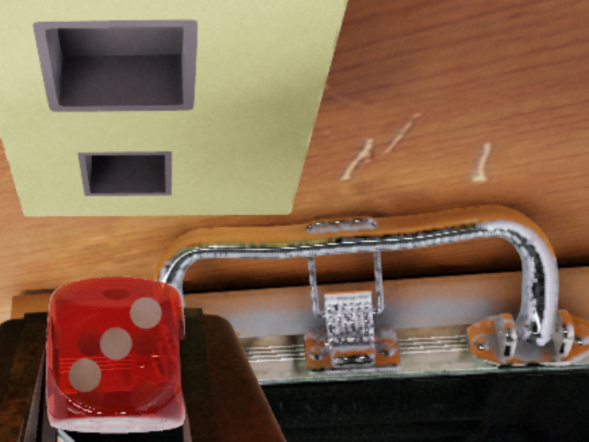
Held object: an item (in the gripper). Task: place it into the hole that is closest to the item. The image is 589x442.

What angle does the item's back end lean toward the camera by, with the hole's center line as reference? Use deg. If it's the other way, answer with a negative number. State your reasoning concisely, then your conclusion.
Leading end at [116, 292]
10 mm back along its center line: [116, 374]
If it were straight, that would be at [115, 372]
The difference has a component of 2.8 px away from the camera
At about 2.46 px/mm, that's 2.8 / 2.46 = 1.1 mm
Its back end leans asin(1.1 / 10) = 6° that way, so its leading end points toward the camera
So: -6
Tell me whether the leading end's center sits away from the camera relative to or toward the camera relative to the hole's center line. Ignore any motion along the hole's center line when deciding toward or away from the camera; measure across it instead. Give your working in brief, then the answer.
Leading end at [116, 292], hole at [118, 69]
Gap along the axis ≈ 32.8 mm
Pushed straight in, it lands at [120, 77]
Its miss has a component of 7.7 px away from the camera
Scale that way ≈ 4.05 px/mm
Offset = 7.7 / 4.05 = 1.9 mm
So: away
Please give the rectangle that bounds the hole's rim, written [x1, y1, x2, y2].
[44, 26, 186, 106]
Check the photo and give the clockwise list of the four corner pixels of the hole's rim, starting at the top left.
[44, 28], [186, 26], [184, 105], [58, 106]
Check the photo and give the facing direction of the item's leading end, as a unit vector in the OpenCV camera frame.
[-0.01, -0.90, 0.43]
